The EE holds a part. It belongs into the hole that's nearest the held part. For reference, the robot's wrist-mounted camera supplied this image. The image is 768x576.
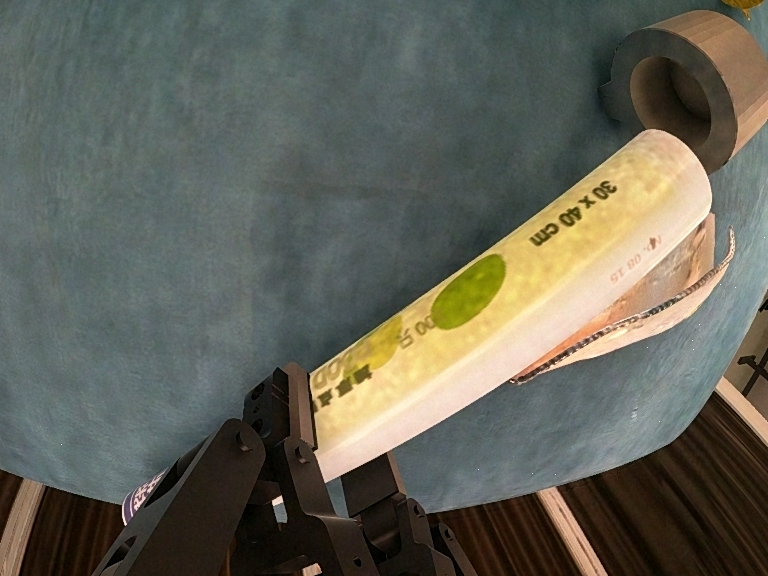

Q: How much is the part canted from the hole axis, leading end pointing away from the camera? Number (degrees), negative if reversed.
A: -9
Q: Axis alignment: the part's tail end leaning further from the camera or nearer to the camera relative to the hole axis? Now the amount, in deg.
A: 9° further
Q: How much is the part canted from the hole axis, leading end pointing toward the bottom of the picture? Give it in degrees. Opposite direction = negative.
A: -3
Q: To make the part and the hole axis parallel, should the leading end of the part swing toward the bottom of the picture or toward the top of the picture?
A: Down
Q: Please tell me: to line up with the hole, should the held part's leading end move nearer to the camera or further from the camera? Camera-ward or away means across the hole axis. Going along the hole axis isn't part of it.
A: Further
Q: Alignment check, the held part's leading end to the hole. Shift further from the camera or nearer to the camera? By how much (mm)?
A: 6.3 mm further
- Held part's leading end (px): (673, 174)
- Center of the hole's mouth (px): (668, 105)
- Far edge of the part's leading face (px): (651, 186)
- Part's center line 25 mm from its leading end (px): (631, 210)
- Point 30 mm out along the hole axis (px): (630, 130)
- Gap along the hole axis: 29.5 mm
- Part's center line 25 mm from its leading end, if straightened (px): (635, 205)
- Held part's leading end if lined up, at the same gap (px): (630, 129)
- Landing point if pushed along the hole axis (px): (708, 145)
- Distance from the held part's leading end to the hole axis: 23.4 mm
